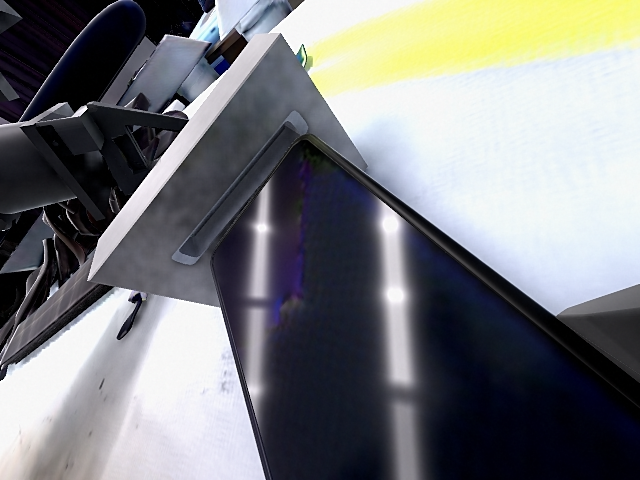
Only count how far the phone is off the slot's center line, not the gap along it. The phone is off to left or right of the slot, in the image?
Right
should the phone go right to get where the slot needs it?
no
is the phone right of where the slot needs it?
yes
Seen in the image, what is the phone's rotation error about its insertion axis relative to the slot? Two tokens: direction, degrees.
anticlockwise 6
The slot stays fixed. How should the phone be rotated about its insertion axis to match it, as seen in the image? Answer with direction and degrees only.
clockwise 6 degrees
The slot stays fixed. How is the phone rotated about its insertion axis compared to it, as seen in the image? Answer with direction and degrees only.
counterclockwise 6 degrees
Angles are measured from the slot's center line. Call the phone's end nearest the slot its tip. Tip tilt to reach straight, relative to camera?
4° away from the camera.
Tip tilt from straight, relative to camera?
4° toward the camera.
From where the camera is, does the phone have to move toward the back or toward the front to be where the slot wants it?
front
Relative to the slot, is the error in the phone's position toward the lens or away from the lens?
Away from the lens
